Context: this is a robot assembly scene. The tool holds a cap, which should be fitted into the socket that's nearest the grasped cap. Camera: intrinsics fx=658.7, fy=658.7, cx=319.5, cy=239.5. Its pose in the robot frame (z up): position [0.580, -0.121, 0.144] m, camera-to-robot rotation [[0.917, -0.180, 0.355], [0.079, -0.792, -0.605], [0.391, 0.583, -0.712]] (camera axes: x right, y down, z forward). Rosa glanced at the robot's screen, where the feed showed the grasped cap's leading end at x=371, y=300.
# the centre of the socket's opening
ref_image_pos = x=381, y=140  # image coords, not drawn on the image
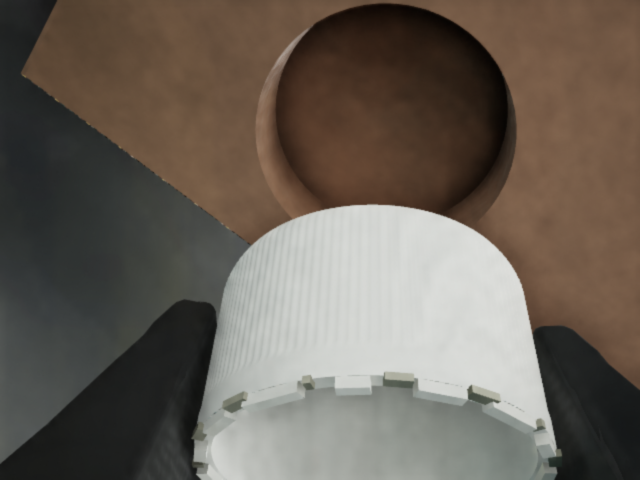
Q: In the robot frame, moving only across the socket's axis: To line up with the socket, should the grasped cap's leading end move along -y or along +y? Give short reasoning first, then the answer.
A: Move right ≈ -2.8 mm, along [0.82, -0.05, 0.56]
Move farther from the camera ≈ -11.4 mm, along [-0.16, -0.98, 0.14]
y: -2.8 × -0.05 + -11.4 × -0.98 = 11.3 mm
Answer: +y
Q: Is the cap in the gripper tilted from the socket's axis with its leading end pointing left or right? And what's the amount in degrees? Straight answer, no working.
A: left, 10°
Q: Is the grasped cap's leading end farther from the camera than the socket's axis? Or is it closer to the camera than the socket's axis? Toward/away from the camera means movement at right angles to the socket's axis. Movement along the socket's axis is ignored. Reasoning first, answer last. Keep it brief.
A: Leading end at x=371, y=300, socket at x=381, y=140
Gap along the axis ≈ 18.0 mm
Pushed straight in, it lands at x=384, y=230
Its miss has a component of 87.0 px farther from the camera
Scale that way ≈ 7.64 px/mm
Offset = 87.0 / 7.64 = 11.4 mm
Answer: farther
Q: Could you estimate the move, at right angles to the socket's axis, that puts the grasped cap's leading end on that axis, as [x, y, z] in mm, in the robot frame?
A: [-0.5, 11.3, -3.1]
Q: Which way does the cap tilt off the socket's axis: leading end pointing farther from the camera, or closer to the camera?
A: closer
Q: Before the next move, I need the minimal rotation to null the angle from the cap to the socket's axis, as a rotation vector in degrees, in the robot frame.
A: [-20, -8, -11]
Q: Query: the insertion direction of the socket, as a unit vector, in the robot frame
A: [0.54, -0.20, -0.81]
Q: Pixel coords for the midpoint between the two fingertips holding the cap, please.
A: x=368, y=367
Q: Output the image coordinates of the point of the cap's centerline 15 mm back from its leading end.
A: x=371, y=438
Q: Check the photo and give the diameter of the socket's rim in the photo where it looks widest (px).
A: 261 px
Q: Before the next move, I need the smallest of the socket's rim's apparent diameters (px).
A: 253 px
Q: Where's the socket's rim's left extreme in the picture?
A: x=256, y=113
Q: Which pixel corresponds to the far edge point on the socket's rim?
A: x=356, y=254
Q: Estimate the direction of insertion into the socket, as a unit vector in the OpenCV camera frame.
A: [0.16, -0.41, 0.90]
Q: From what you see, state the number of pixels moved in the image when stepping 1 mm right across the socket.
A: 8.4
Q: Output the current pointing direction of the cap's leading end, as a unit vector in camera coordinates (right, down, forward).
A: [0.05, -0.75, 0.67]
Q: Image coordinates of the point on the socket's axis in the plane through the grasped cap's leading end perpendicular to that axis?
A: x=366, y=193
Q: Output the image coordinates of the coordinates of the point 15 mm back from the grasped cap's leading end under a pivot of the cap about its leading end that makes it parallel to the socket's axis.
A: x=353, y=390
